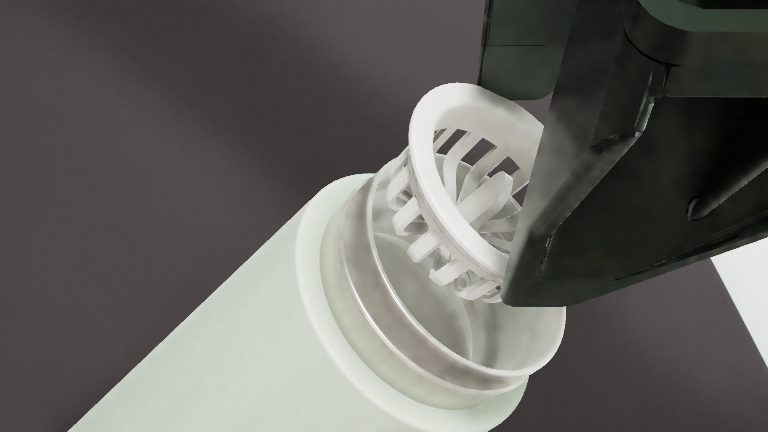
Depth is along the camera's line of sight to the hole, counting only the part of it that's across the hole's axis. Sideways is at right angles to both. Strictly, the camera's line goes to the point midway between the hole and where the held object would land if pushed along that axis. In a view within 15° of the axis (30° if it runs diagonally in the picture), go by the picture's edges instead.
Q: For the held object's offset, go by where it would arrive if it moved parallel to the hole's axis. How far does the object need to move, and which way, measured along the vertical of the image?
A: 6.7 mm toward the bottom
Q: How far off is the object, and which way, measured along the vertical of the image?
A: 6.7 mm toward the top
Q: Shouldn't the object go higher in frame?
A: No
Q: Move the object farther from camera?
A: Yes
